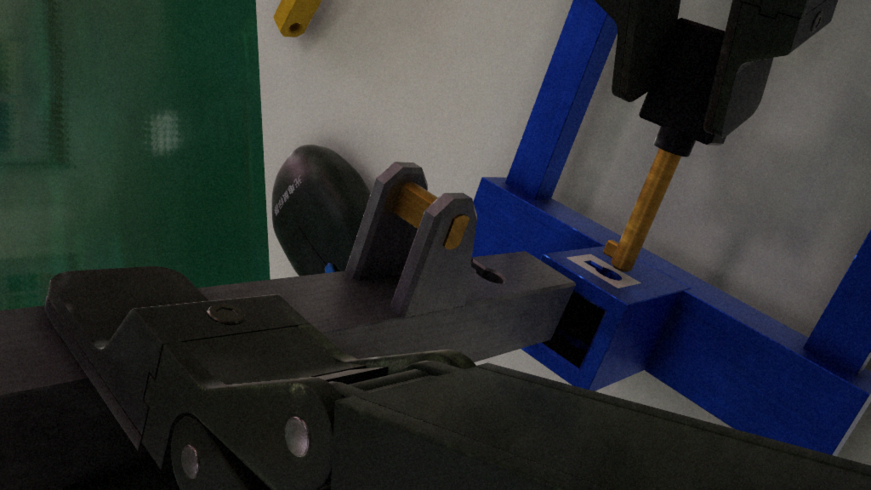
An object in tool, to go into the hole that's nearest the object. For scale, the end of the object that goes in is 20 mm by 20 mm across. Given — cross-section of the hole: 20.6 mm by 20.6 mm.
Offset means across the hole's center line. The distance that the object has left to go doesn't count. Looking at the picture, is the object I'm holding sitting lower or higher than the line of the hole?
higher
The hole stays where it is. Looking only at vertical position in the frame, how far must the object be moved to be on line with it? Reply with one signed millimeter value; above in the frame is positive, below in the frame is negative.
-10 mm
